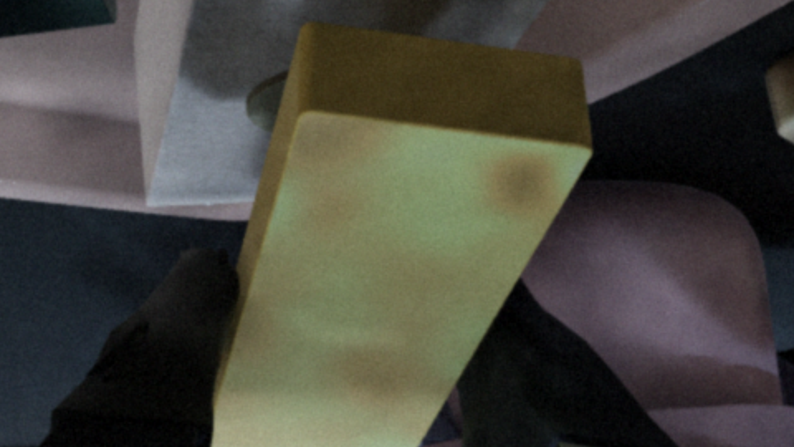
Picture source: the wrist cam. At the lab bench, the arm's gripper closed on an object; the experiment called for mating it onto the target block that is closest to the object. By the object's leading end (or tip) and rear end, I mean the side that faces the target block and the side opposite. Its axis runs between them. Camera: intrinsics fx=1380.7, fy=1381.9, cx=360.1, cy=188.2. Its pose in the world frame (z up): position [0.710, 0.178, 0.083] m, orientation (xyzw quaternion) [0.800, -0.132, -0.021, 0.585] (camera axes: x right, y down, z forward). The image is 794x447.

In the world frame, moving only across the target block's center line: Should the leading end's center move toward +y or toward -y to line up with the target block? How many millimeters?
2.0 mm +y

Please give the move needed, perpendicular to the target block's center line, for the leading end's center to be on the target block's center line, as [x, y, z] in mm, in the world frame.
[0.4, 2.0, 0.0]

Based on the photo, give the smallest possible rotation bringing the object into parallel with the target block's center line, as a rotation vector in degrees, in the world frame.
[17, 2, 0]

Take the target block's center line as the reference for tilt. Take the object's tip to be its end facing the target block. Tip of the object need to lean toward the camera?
Yes

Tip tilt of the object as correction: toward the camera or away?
As correction, the tip should be tilted 17° toward the camera.

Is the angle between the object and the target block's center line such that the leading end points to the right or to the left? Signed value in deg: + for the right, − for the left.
6

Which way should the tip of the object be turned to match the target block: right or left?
Left

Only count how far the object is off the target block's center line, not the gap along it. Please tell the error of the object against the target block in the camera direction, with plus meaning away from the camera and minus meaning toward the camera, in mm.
+2.0 mm

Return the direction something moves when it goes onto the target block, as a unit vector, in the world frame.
[0.00, 0.00, -1.00]
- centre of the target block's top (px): [333, 107]
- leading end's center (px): [353, 269]
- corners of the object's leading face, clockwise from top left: [302, 18], [585, 58], [386, 428], [197, 412]
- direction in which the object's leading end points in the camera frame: [0.00, -0.82, 0.57]
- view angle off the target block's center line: 68°
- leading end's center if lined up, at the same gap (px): [353, 264]
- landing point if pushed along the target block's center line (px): [334, 113]
